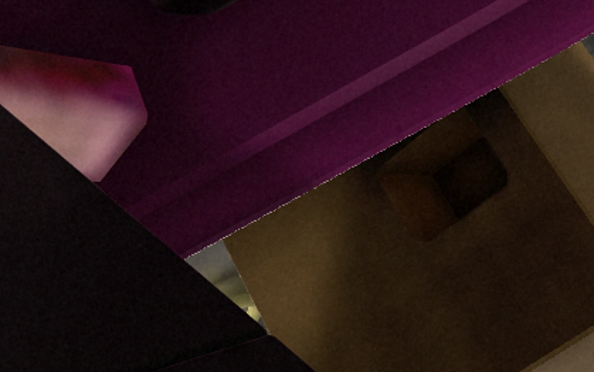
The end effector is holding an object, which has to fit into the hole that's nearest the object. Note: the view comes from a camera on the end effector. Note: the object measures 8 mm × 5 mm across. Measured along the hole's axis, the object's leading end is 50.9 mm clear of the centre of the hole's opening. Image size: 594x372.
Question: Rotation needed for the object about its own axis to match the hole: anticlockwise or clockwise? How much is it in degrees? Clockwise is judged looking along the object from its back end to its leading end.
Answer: clockwise, 1°
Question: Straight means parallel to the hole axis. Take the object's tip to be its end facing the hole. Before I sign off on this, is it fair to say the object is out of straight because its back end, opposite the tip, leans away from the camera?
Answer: Yes
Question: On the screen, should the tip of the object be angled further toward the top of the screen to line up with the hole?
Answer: Yes
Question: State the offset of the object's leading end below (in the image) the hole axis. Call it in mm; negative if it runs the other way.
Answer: -2.2
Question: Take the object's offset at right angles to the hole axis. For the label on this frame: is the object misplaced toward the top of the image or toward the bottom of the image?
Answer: Top
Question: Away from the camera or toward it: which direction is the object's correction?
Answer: Away from the camera.
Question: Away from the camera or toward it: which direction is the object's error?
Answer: Toward the camera.
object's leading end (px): [113, 126]
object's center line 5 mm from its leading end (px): [55, 119]
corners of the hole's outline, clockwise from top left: [373, 172], [461, 101], [513, 180], [419, 249]
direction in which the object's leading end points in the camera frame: [0.86, 0.14, 0.49]
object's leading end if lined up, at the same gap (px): [89, 155]
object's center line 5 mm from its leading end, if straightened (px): [64, 122]
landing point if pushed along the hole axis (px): [462, 155]
